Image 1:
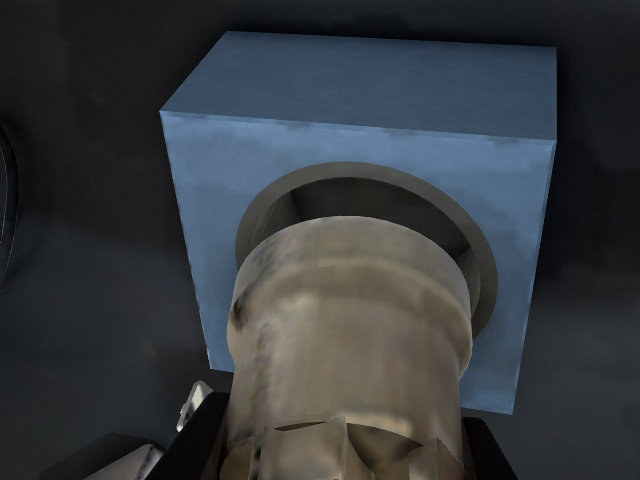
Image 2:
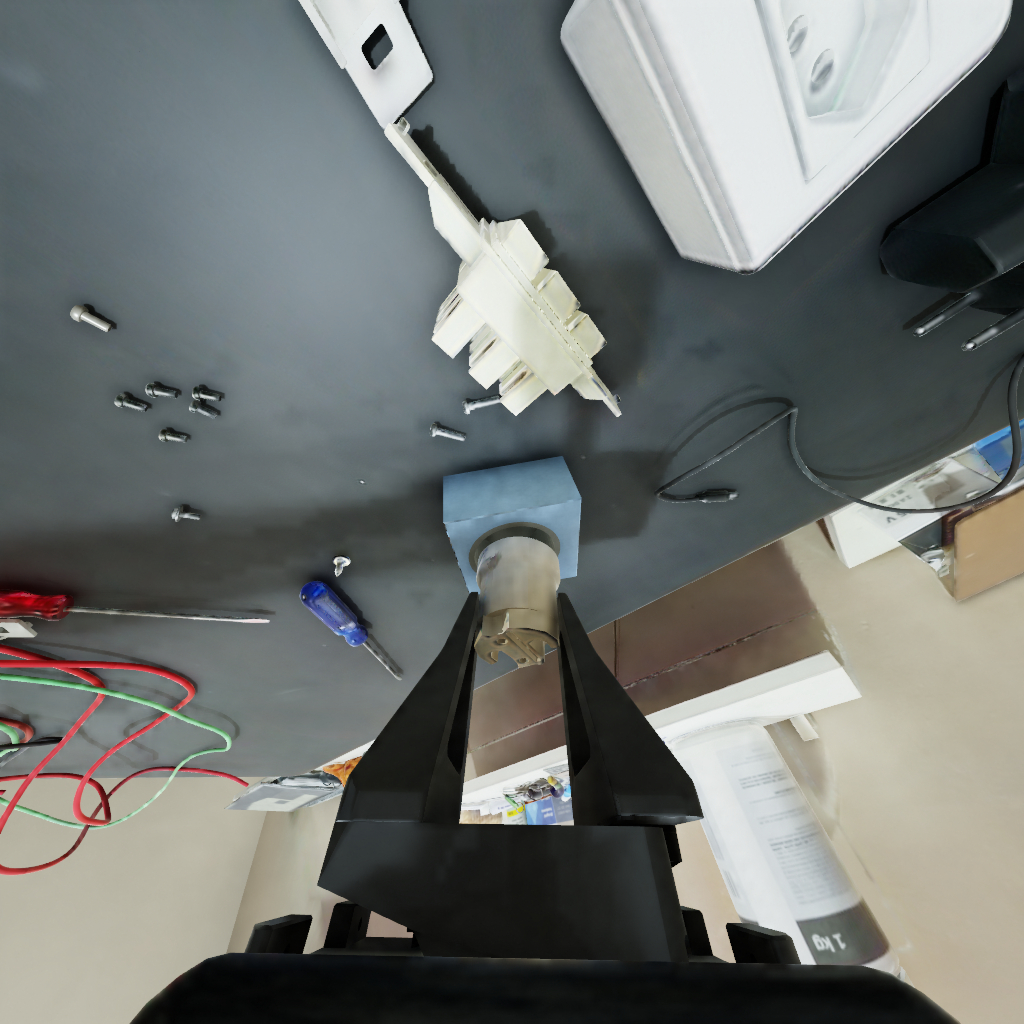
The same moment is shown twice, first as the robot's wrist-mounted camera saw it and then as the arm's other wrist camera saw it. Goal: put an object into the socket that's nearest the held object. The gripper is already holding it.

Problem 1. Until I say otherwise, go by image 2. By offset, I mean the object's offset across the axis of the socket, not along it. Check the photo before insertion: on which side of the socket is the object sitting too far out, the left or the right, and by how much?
The right, 0.6 mm
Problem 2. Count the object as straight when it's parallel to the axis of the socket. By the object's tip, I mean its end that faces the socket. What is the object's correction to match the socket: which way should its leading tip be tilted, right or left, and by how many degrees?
Left, 8.8 degrees
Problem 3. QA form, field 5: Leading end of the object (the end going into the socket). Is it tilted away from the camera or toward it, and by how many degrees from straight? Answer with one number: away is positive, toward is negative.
4.6°
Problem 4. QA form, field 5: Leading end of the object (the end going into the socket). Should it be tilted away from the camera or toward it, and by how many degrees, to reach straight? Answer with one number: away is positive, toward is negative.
-4.6°
